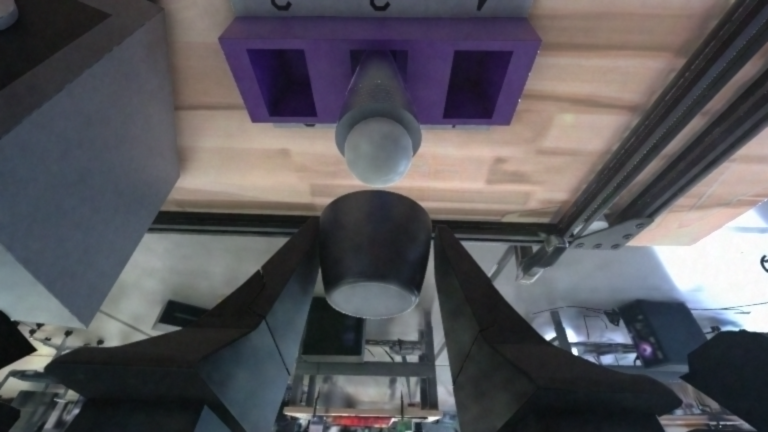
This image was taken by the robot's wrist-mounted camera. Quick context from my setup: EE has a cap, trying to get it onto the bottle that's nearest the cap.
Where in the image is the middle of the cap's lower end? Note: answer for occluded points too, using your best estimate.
x=375, y=228
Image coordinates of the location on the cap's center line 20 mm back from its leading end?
x=373, y=272
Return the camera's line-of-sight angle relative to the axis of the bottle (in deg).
45
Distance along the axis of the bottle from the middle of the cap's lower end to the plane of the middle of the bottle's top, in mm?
29.1 mm
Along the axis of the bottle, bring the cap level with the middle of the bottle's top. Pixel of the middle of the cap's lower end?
x=378, y=177
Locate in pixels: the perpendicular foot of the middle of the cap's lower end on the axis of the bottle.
x=375, y=228
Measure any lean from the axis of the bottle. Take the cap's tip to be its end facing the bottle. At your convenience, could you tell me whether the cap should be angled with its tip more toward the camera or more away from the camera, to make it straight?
Toward
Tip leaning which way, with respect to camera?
Away from the camera.
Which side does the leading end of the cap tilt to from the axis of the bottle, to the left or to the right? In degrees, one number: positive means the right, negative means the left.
1
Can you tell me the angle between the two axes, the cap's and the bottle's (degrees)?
3
